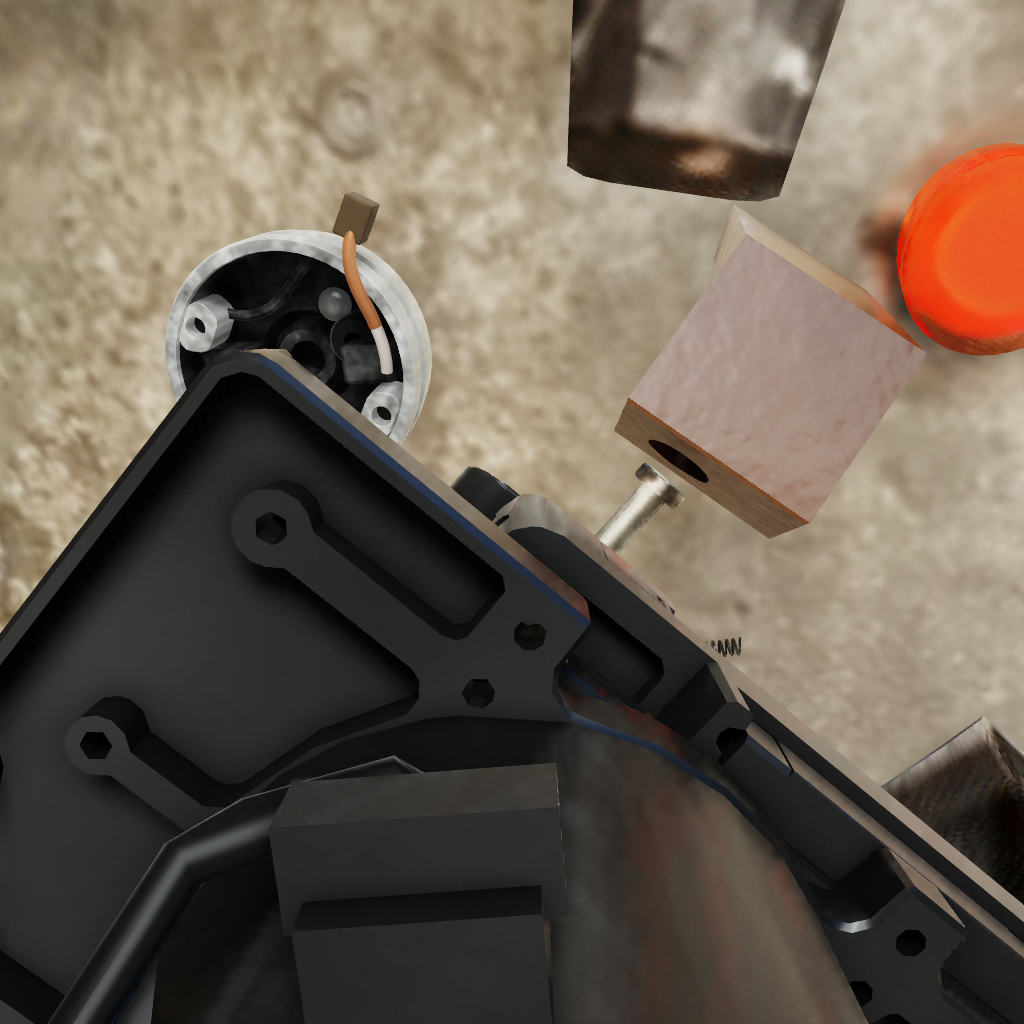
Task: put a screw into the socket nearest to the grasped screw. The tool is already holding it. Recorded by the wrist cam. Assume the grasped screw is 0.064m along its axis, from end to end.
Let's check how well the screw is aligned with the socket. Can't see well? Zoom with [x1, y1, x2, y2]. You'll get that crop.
[590, 400, 760, 570]
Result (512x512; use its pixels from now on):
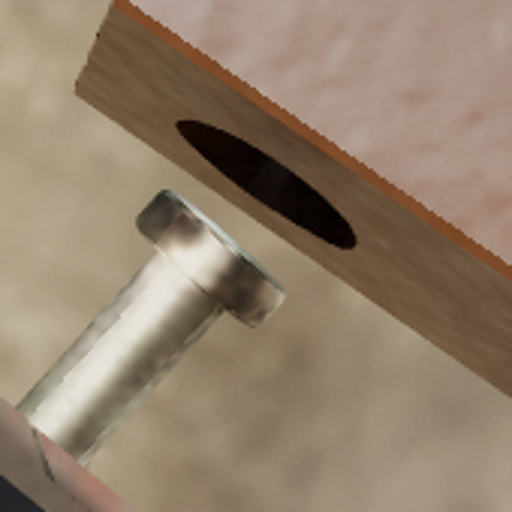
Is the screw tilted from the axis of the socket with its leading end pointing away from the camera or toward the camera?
Toward
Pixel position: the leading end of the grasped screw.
(228, 238)
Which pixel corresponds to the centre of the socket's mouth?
(268, 181)
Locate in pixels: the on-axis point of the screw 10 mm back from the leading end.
(113, 366)
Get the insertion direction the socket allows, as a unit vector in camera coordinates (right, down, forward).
[0.58, -0.81, 0.10]
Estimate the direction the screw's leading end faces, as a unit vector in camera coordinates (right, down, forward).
[0.65, -0.74, -0.17]
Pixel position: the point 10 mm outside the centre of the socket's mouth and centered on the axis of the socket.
(169, 320)
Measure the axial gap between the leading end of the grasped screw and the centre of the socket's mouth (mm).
4.1 mm
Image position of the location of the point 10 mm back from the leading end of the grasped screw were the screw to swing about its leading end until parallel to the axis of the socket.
(129, 377)
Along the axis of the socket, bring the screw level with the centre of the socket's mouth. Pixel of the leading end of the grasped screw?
(268, 181)
